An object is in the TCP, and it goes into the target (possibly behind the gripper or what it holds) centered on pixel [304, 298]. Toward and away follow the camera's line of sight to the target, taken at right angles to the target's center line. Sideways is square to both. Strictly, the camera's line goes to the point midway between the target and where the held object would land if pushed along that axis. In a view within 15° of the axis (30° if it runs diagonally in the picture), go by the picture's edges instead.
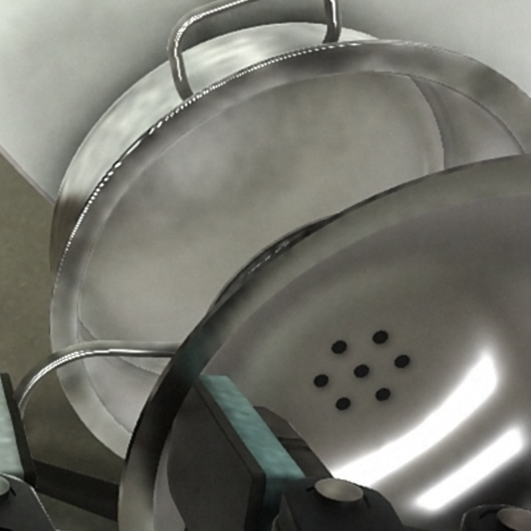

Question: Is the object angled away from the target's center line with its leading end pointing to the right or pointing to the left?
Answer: left
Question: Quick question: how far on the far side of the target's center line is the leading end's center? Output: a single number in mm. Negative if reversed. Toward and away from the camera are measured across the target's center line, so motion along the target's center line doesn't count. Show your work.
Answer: Leading end at x=345, y=352, target at x=304, y=298
Gap along the axis ≈ 17.9 mm
Pushed straight in, it lands at x=307, y=304
Its miss has a component of 6.9 px further from the camera
Scale that way ≈ 4.07 px/mm
Offset = 6.9 / 4.07 = 1.7 mm
Answer: +1.7
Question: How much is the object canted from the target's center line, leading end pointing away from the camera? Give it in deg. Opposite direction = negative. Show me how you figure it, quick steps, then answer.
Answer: If it were straight, the object would be seen about 41° from end-on
It's seen about 37° from end-on
Its rear end leans 41 - 37 = 4° nearer to the camera, so its leading end points further from the camera
Answer: +4
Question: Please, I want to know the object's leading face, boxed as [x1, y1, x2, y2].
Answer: [190, 206, 505, 478]
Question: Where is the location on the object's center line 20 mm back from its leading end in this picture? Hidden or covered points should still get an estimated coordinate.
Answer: x=395, y=408
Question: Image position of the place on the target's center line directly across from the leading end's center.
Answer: x=341, y=346
